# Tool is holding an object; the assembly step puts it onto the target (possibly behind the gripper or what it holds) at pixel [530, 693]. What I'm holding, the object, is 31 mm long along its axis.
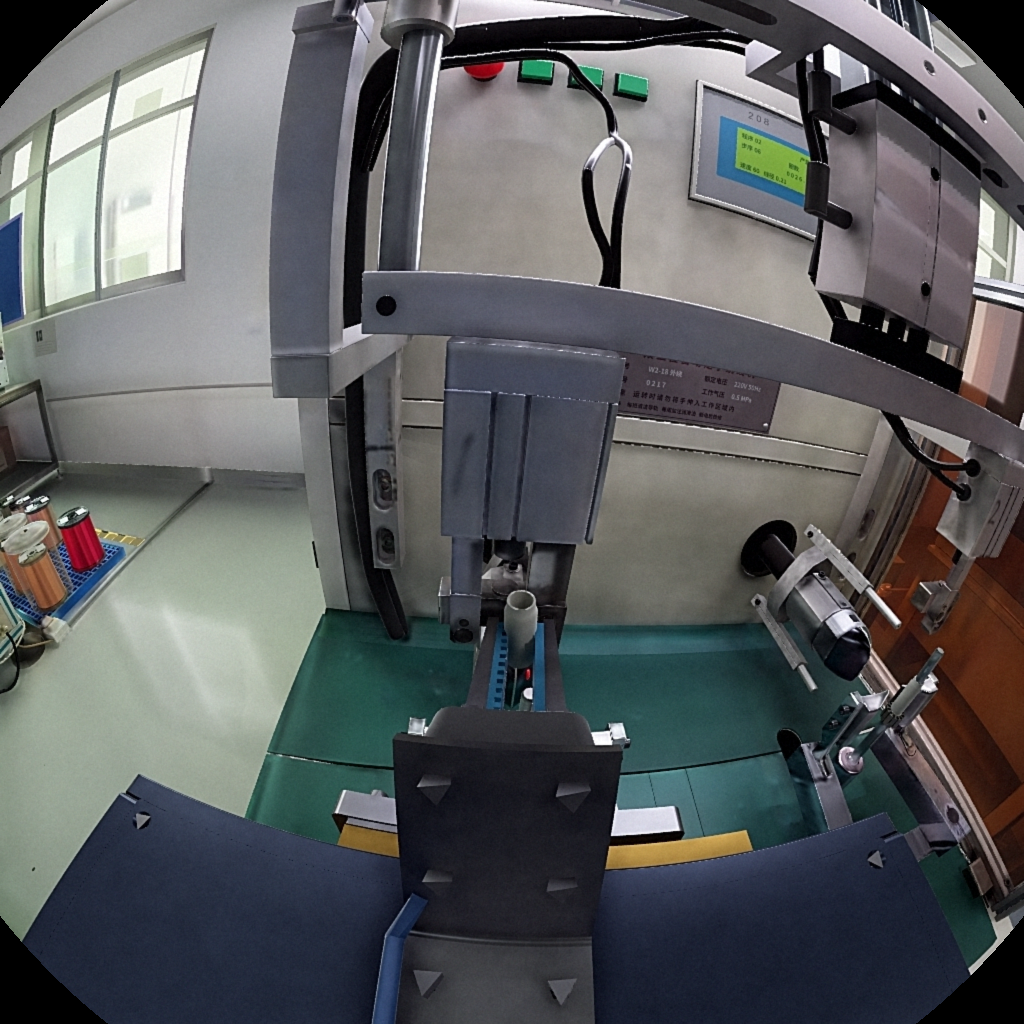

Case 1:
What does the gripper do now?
Tilt the object's upper end 4 deg right and 6 deg to the far side, pivoting on its leading end. Move the object 6.6 mm right. Then guide it straight on.
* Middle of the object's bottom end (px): [519, 657]
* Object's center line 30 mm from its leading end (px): [521, 601]
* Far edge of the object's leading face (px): [521, 646]
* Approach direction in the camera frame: [-0.09, 0.87, 0.48]
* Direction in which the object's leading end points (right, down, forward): [-0.01, 0.83, 0.56]
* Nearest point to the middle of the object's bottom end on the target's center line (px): [537, 659]
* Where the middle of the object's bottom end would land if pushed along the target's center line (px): [514, 691]
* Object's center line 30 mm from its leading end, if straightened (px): [528, 595]
